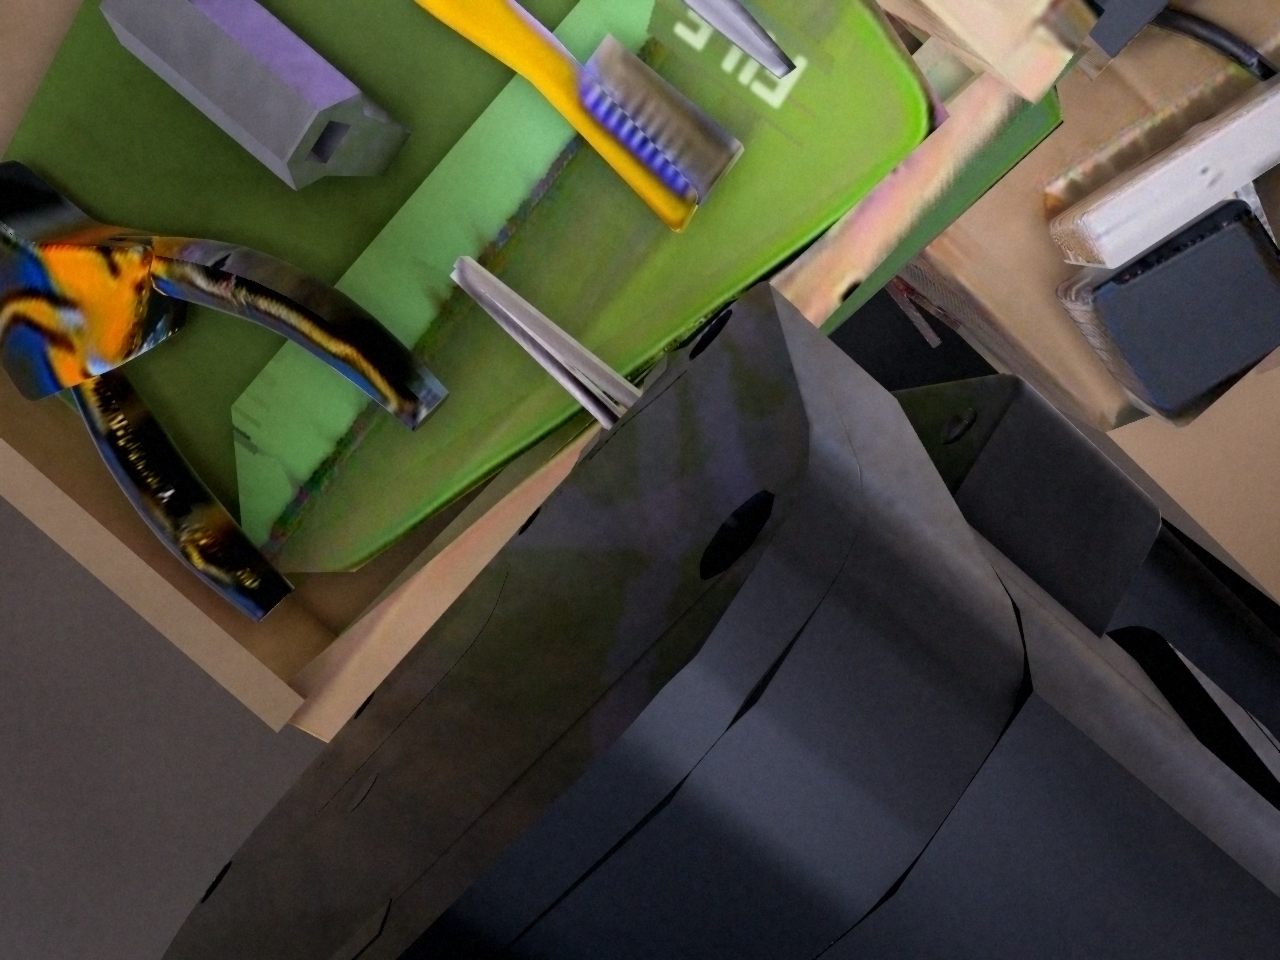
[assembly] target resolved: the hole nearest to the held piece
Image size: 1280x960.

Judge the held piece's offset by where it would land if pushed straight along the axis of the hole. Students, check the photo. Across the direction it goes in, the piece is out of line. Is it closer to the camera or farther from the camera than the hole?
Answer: Closer
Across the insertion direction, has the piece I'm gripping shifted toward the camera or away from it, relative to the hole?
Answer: It has shifted toward the camera.
